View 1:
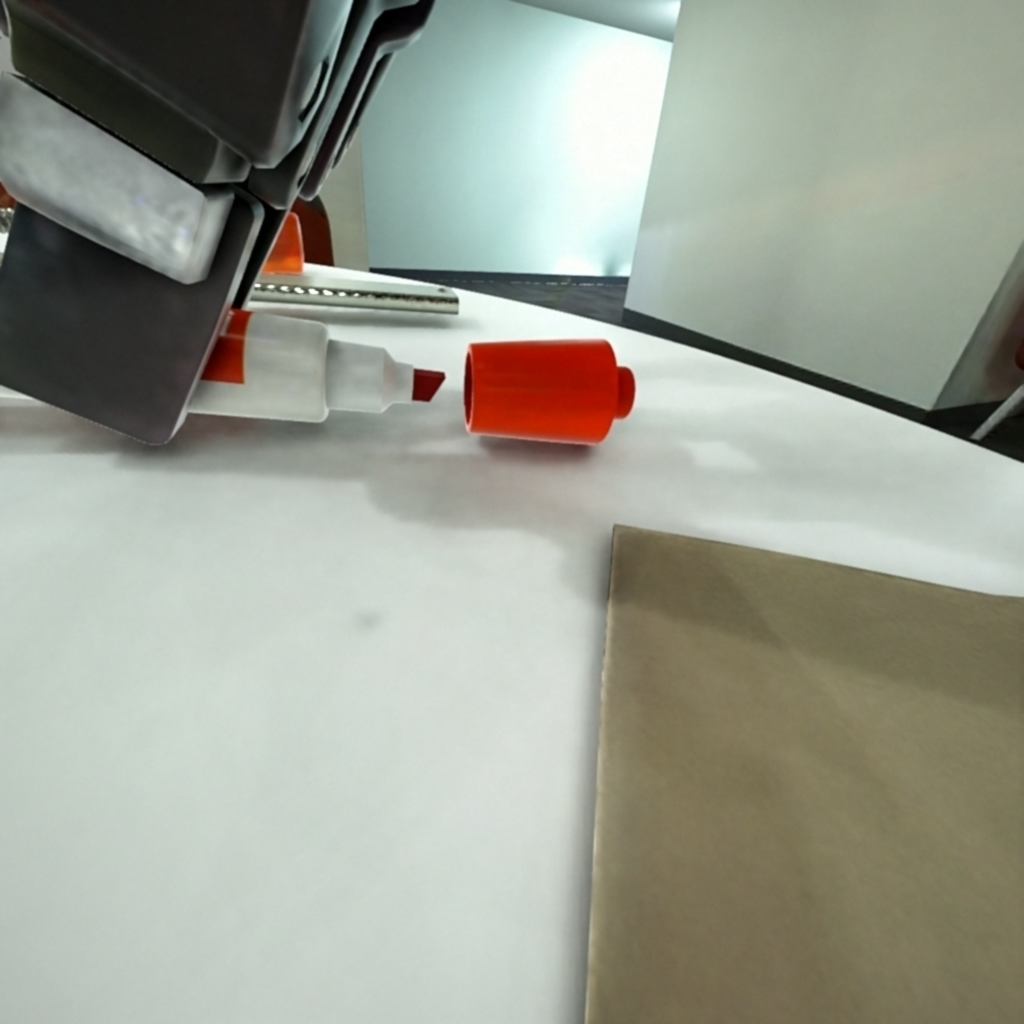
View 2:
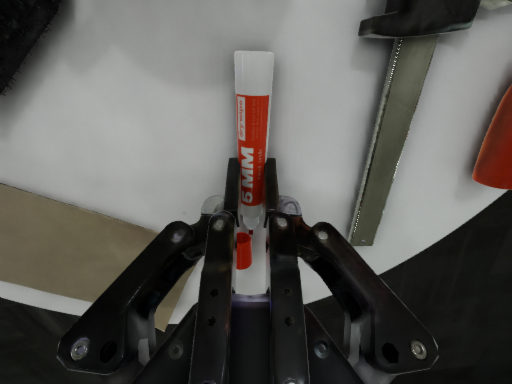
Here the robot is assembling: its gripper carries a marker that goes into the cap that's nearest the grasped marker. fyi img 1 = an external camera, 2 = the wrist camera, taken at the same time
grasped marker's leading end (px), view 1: [444, 383]
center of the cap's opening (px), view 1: [468, 388]
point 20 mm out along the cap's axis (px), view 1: [343, 384]
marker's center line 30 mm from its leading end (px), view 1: [261, 361]
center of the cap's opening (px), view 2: [241, 238]
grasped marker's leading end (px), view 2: [250, 233]
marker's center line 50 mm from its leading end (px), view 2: [252, 173]
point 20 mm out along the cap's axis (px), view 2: [241, 215]
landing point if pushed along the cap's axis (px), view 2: [250, 236]
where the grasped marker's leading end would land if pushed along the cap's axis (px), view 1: [463, 383]

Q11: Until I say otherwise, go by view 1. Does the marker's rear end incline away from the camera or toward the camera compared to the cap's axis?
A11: toward

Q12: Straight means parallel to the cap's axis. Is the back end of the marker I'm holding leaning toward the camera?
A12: Yes.

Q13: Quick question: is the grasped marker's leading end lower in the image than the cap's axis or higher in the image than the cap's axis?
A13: higher

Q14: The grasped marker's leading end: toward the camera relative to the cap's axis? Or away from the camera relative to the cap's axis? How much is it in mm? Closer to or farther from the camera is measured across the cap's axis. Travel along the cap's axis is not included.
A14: away, 7 mm

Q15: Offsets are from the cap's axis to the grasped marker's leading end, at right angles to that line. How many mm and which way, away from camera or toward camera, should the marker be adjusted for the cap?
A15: 7 mm toward the camera.

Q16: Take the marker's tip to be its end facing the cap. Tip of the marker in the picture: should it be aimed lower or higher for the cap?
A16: higher
